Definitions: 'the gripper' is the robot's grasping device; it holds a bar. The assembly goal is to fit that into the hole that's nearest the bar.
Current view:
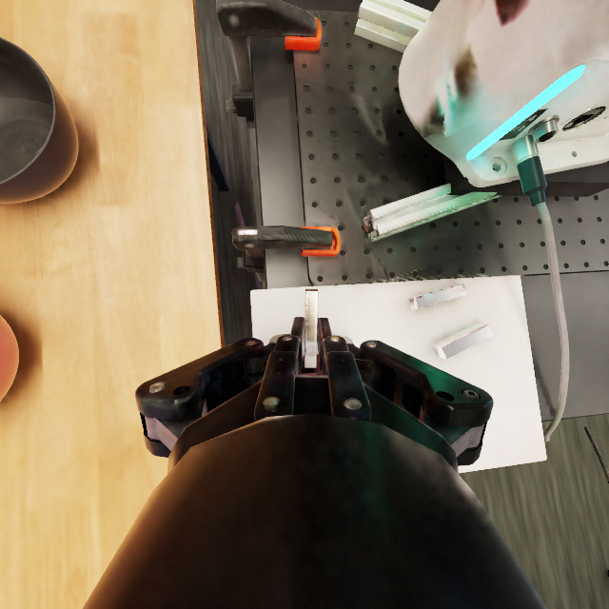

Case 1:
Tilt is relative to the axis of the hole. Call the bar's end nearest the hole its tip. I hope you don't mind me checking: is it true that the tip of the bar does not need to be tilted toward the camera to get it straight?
Yes

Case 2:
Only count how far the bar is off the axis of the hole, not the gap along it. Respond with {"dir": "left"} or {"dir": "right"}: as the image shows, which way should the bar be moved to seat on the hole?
{"dir": "left"}

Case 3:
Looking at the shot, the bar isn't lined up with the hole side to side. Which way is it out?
Right

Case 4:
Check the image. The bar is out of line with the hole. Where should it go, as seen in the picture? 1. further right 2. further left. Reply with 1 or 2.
2
